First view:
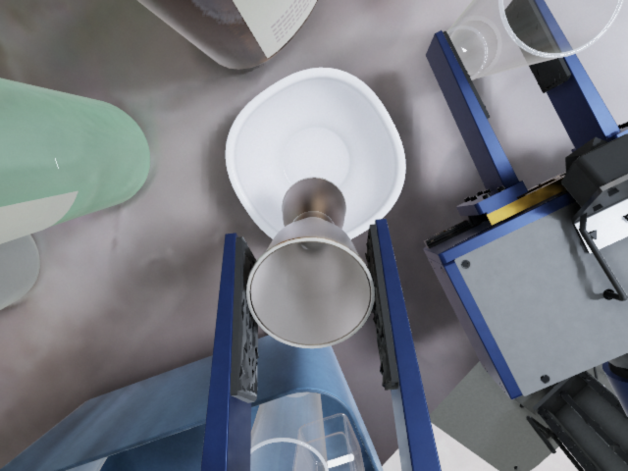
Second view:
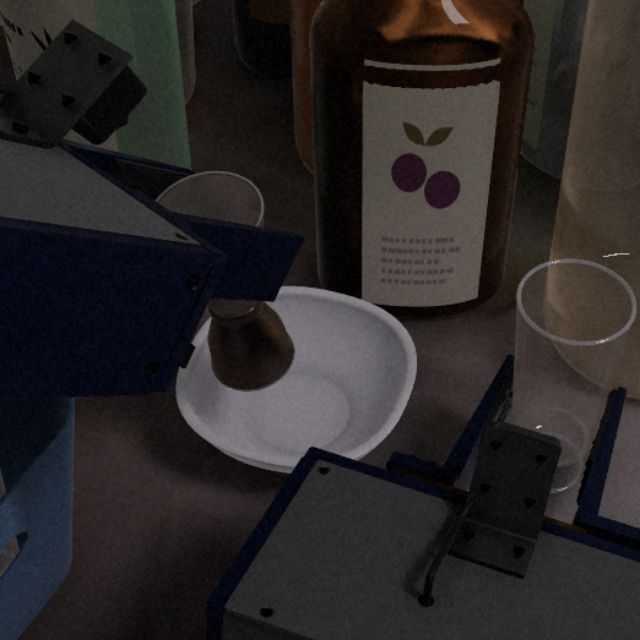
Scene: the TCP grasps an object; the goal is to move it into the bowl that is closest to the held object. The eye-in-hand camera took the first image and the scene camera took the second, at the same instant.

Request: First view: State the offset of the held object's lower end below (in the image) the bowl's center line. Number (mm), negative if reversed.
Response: +22.2

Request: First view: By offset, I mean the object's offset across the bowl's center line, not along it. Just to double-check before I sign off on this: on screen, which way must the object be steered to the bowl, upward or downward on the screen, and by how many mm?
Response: Upward, 22.2 mm

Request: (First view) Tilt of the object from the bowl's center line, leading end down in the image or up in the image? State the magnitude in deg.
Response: Up, 10°

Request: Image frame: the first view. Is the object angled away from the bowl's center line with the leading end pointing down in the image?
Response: No

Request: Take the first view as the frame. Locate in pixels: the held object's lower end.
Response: [314, 208]

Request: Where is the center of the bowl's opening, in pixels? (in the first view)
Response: [315, 164]

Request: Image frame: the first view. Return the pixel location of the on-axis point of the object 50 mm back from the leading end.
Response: [314, 247]

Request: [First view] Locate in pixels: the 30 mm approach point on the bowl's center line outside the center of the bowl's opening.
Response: [315, 167]

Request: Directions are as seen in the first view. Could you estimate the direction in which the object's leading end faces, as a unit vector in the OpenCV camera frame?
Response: [0.00, -0.40, 0.92]

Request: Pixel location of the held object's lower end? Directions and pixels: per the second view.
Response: [253, 356]

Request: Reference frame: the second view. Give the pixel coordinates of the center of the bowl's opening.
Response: [298, 368]

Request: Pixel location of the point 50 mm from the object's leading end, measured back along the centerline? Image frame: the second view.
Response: [228, 282]

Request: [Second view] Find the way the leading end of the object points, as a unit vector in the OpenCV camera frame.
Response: [0.08, 0.61, 0.79]

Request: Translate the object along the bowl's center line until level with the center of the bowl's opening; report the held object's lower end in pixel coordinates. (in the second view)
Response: [256, 393]

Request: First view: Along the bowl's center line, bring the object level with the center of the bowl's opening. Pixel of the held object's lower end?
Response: [314, 201]

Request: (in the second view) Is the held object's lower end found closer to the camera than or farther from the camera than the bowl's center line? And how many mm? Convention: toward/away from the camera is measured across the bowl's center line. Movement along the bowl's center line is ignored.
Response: Closer, 12.3 mm

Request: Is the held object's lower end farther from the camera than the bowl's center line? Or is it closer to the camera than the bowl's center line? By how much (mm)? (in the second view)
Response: Closer, 12.3 mm

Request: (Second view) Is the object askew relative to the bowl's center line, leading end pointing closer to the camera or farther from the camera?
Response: Farther

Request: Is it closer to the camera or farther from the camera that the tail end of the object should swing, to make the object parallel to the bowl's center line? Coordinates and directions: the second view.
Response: Farther
